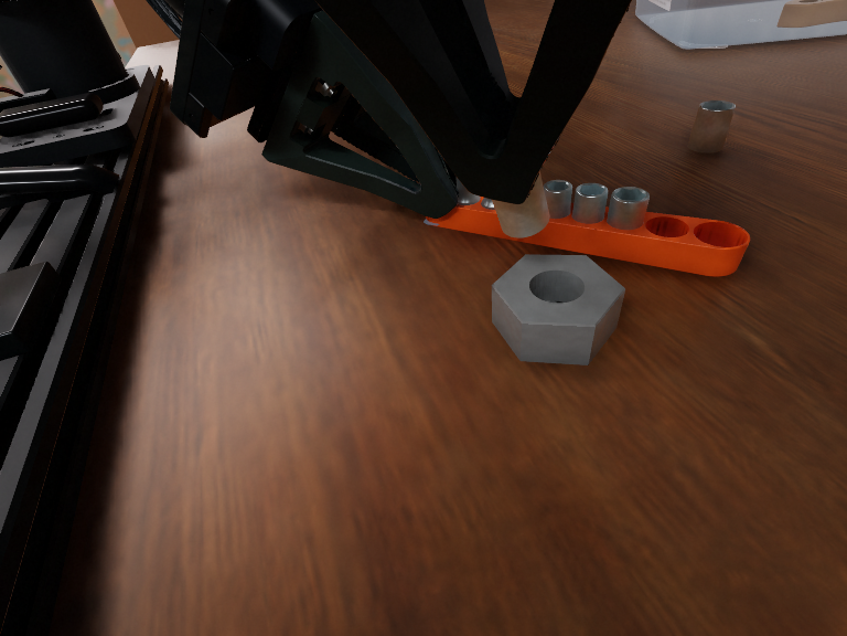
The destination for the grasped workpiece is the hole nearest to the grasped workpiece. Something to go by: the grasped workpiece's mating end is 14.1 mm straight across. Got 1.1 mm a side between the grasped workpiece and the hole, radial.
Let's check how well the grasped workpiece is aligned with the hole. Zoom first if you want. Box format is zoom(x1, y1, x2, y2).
zoom(450, 150, 630, 330)
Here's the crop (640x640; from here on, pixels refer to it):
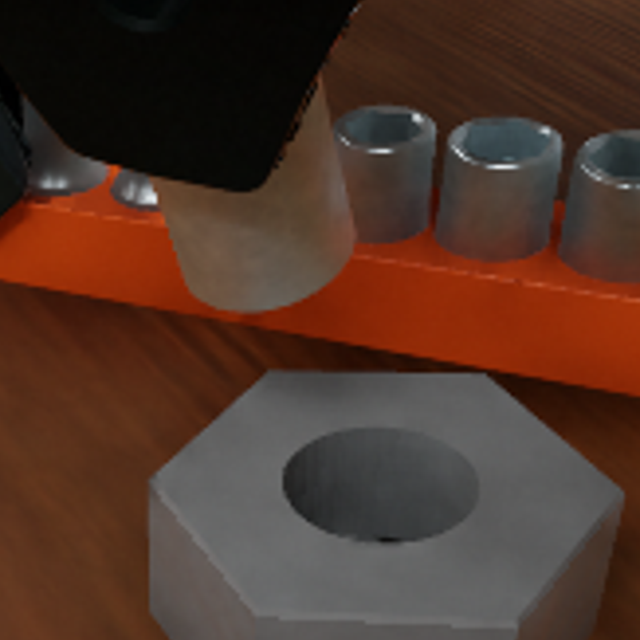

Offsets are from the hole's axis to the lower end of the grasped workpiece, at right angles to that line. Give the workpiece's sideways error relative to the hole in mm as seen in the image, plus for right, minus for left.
-10.2 mm

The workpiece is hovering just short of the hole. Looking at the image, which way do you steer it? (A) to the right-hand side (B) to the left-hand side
A

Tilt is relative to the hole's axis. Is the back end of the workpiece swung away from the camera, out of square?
No

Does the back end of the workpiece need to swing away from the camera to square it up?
Yes

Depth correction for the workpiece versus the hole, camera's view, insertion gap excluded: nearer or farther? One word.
nearer

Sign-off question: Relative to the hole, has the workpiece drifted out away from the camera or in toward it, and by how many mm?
Out away from the camera, 4.3 mm

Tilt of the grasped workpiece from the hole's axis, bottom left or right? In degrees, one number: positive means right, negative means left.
12

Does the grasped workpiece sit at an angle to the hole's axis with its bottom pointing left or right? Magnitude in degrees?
12° right

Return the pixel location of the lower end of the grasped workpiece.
(268, 256)

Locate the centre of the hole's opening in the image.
(379, 482)

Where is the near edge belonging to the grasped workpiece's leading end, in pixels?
(266, 315)

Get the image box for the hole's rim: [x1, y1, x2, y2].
[282, 427, 479, 543]

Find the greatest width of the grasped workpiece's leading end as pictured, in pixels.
178

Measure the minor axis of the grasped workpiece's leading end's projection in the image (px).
110

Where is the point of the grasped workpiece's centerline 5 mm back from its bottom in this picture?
(256, 208)

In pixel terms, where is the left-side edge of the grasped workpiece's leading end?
(184, 269)

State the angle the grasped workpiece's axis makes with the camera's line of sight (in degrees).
51

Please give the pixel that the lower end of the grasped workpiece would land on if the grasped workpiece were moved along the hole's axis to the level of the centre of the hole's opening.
(260, 447)

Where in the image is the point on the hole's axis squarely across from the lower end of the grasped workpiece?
(400, 287)
